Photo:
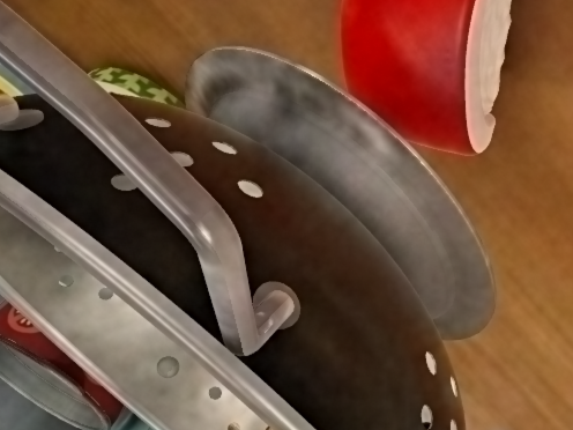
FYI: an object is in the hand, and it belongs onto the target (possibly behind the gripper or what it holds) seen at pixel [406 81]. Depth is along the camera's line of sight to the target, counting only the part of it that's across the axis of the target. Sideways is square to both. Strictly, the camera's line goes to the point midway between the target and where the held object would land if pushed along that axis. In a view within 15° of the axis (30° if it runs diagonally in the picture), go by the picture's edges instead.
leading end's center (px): (333, 205)
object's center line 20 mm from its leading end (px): (249, 299)
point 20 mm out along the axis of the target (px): (356, 149)
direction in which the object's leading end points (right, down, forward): [0.57, -0.68, 0.47]
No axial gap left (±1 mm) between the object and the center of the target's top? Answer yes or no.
no
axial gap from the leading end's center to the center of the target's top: 34.1 mm
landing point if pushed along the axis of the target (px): (423, 79)
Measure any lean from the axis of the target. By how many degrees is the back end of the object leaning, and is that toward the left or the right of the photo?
6°, toward the left.
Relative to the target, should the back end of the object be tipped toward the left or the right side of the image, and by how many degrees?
Toward the right side, 6 degrees
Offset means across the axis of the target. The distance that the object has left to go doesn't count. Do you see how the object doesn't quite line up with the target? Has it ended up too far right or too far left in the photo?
It's ended up too far right.
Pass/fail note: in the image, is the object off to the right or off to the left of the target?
Off to the right
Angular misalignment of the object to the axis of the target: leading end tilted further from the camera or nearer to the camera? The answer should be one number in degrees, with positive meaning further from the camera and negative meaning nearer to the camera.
-9
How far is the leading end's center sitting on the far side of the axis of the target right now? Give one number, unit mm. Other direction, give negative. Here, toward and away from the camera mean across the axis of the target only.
-3.0
